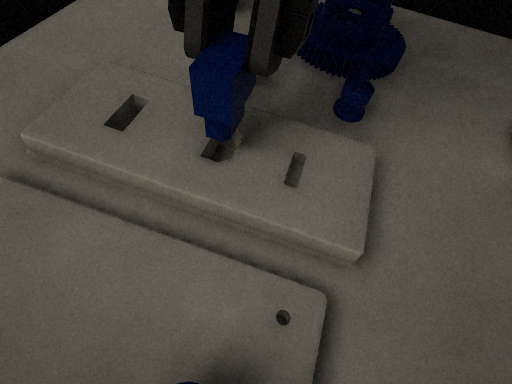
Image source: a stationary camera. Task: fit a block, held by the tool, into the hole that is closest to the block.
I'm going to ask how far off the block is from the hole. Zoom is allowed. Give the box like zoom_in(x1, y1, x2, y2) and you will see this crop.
zoom_in(120, 30, 320, 230)
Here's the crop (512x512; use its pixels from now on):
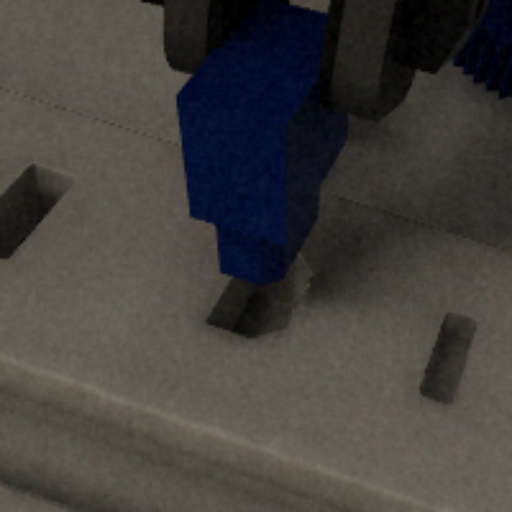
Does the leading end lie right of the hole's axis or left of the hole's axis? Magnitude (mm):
0.5 mm right
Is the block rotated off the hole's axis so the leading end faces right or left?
Right
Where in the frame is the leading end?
(273, 239)
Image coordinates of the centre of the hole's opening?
(265, 288)
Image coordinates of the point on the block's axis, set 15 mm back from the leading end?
(271, 143)
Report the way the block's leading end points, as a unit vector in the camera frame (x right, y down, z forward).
[-0.06, 0.58, 0.82]
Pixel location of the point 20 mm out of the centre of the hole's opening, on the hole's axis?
(275, 170)
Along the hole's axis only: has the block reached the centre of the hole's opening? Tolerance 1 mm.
No
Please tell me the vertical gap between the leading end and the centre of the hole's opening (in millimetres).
8.7
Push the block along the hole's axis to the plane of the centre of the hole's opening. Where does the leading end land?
(269, 286)
